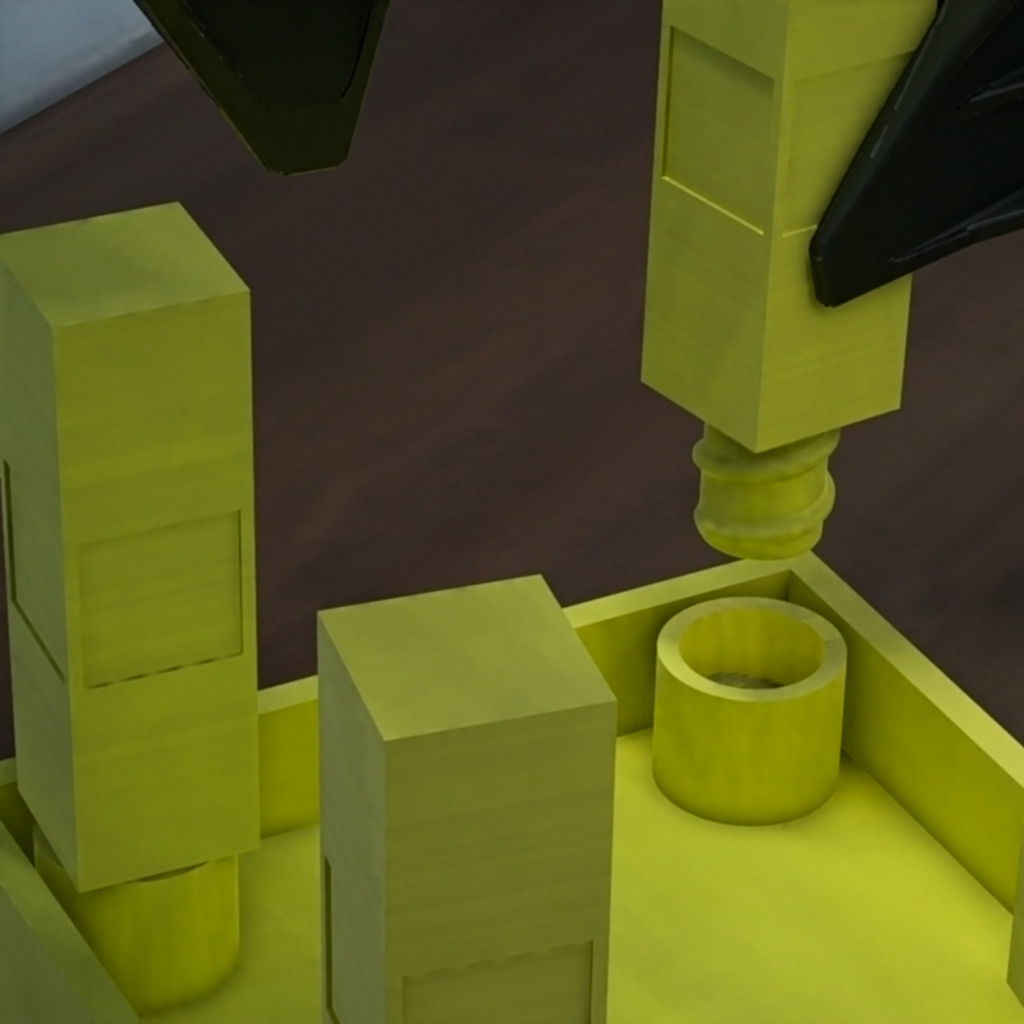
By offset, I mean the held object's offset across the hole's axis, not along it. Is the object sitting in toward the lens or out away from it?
in
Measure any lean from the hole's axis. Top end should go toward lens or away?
toward
